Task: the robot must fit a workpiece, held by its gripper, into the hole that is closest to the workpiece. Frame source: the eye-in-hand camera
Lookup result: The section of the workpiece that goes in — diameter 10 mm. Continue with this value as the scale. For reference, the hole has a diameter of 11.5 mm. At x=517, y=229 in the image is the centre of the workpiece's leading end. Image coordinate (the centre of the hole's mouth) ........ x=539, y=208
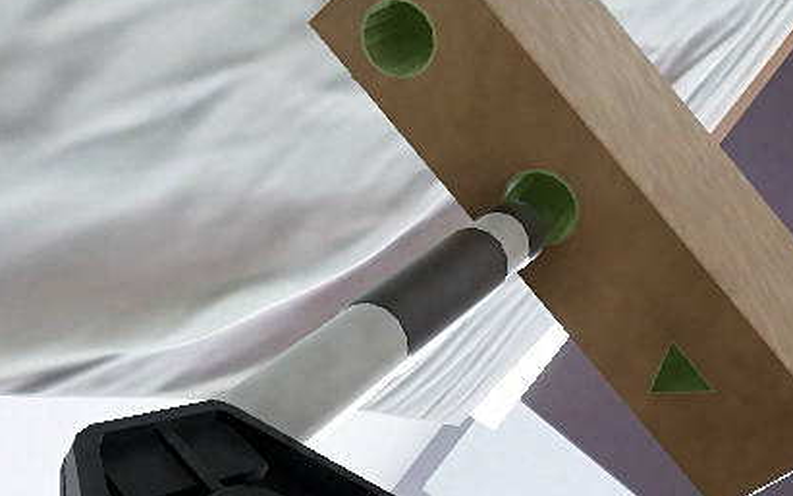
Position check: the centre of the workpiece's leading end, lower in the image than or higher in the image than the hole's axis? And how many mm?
lower, 3 mm
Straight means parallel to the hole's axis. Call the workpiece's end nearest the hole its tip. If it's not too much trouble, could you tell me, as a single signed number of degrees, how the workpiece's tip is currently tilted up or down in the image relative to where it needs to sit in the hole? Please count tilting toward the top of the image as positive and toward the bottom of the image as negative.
-5°
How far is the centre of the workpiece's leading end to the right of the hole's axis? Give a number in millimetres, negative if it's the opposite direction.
-3
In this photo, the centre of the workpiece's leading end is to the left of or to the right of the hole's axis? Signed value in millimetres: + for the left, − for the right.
3
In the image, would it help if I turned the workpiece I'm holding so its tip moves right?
No
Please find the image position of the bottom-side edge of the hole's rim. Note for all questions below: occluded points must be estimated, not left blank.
x=539, y=243
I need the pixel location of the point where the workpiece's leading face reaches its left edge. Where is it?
x=486, y=225
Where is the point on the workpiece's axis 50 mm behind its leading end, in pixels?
x=357, y=352
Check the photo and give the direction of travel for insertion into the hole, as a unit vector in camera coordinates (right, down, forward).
[0.30, -0.31, 0.90]
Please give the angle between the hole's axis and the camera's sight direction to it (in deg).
26°
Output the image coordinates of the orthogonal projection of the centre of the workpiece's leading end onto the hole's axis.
x=534, y=214
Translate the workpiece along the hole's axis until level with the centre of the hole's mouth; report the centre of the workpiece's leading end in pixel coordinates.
x=522, y=222
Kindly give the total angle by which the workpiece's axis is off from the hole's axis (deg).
6°
